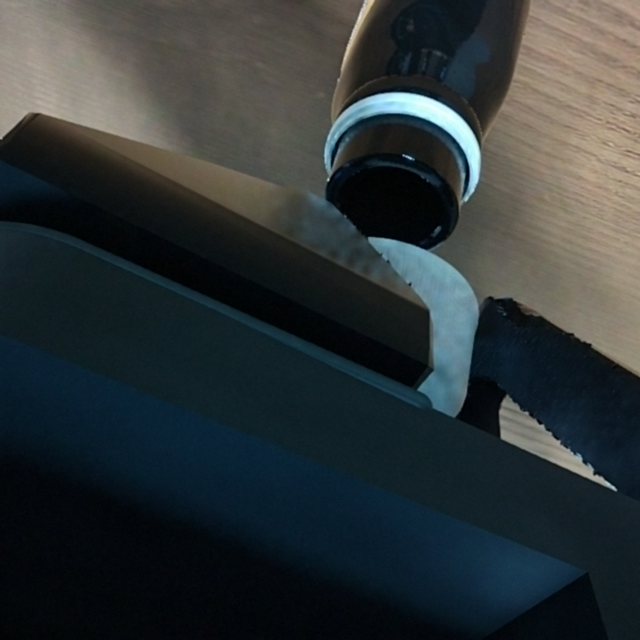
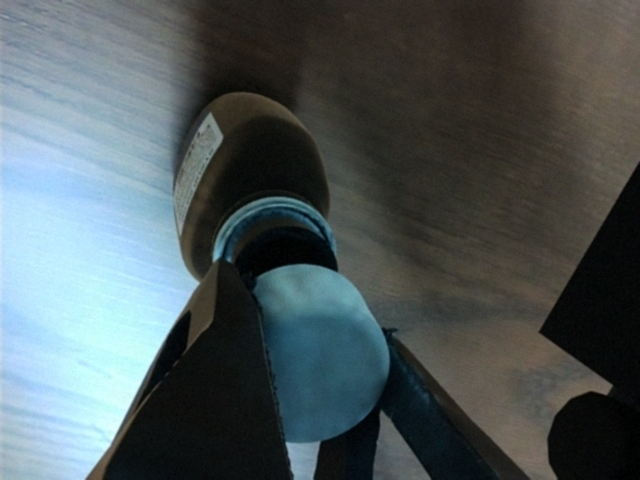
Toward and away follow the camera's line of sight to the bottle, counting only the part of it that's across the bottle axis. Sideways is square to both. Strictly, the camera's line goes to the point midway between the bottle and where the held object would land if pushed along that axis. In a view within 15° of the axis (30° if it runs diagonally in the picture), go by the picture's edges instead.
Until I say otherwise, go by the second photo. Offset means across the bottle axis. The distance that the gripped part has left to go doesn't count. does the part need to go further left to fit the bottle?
no

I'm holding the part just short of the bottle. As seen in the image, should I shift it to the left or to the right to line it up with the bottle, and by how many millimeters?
To the right, 2.8 mm
